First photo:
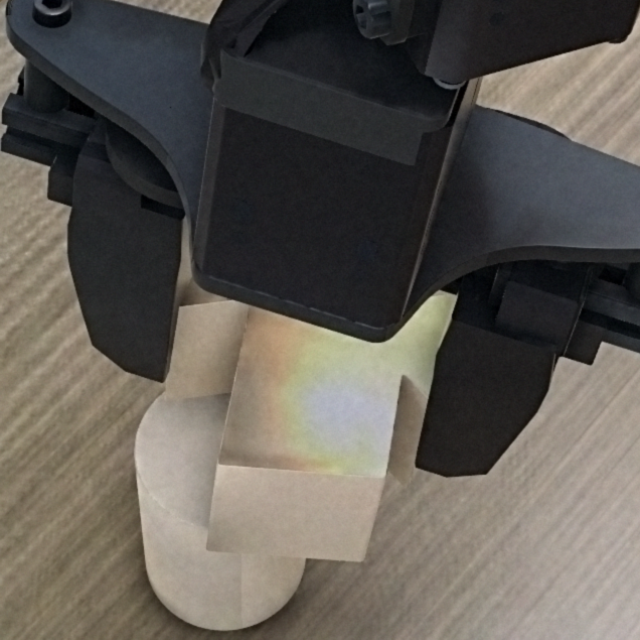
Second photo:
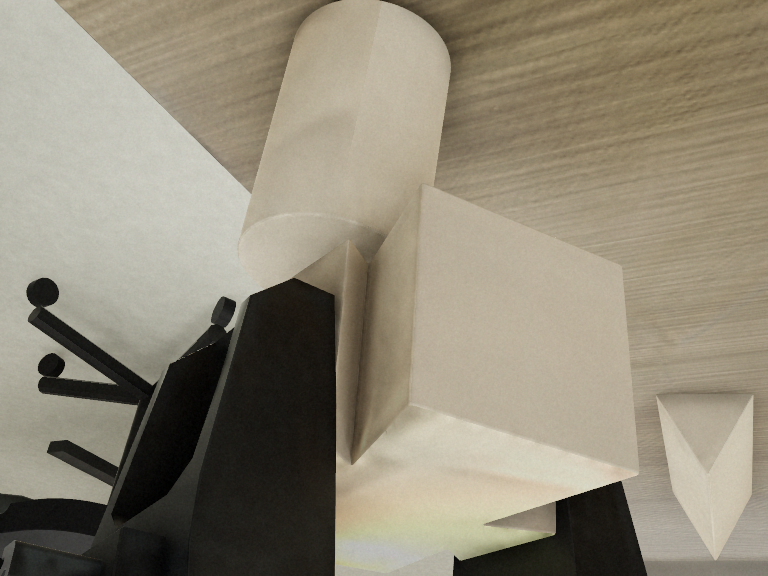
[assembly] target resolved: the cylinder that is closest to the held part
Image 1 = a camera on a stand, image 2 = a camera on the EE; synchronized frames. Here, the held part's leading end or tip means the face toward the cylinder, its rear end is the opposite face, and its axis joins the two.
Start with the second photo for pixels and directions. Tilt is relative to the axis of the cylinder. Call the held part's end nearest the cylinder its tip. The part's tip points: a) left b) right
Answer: a
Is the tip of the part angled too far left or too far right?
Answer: Too far left
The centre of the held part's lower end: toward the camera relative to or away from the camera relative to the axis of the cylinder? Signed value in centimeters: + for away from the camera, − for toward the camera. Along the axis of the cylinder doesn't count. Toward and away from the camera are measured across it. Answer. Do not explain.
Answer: -0.22
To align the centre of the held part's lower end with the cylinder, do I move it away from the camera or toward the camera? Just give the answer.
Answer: Away
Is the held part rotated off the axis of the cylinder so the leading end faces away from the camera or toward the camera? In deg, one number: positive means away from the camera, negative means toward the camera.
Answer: +1
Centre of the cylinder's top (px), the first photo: [223, 447]
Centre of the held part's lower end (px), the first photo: [305, 394]
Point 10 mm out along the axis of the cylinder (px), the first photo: [222, 420]
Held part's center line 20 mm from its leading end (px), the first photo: [317, 333]
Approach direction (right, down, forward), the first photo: [-0.10, 0.51, 0.86]
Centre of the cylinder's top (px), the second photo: [327, 269]
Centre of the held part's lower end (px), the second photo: [412, 324]
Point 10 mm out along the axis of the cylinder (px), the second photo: [316, 323]
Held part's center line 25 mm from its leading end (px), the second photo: [404, 481]
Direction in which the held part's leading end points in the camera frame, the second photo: [0.06, -0.85, 0.53]
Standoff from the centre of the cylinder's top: 0.83 cm
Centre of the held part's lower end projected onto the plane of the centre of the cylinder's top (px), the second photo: [419, 278]
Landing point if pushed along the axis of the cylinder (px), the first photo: [304, 417]
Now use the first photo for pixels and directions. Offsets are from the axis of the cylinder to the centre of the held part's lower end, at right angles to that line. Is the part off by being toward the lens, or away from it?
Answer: Away from the lens, 5.7 mm.
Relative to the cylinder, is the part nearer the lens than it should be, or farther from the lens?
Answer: Farther
